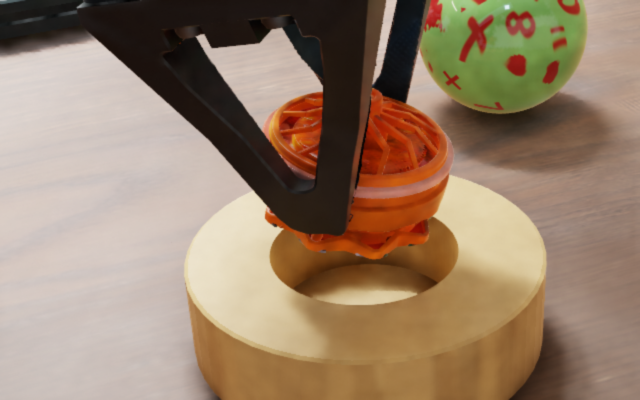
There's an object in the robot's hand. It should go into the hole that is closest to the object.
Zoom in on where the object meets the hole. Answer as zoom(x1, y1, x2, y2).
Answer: zoom(150, 50, 500, 400)
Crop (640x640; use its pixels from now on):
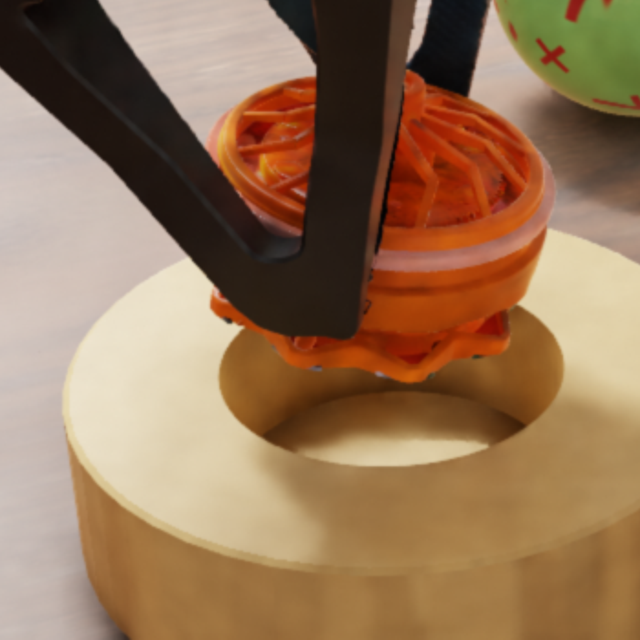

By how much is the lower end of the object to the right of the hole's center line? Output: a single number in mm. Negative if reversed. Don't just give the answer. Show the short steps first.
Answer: Lower end at (362, 287), hole at (390, 365)
Gap along the axis ≈ 14.7 mm
Pushed straight in, it lands at (366, 368)
Its miss has a component of 24.2 px to the left
Scale that way ≈ 6.42 px/mm
Offset = 24.2 / 6.42 = 3.8 mm
Answer: -3.8

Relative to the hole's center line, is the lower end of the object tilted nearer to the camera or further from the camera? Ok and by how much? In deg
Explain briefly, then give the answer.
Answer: Lower end at (362, 287)
10 mm back along its center line: (370, 231)
If it were straight, that would be at (359, 230)
The difference has a component of 1.5 px nearer to the camera
At about 3.24 px/mm, that's 1.5 / 3.24 = 0.5 mm
Its top leans asin(0.5 / 10) = 3° that way, so its lower end points further from the camera
Answer: Further, 3°

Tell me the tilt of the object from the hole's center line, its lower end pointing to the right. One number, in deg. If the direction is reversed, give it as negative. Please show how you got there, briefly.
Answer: Lower end at (362, 287)
10 mm back along its center line: (370, 231)
If it were straight, that would be at (359, 230)
The difference has a component of 11.3 px to the right
At about 6.68 px/mm, that's 11.3 / 6.68 = 1.7 mm
Its top leans asin(1.7 / 10) = 10° that way, so its lower end points to the left
Answer: -10

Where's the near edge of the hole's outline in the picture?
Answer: (396, 466)

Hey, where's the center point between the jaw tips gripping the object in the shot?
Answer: (367, 238)
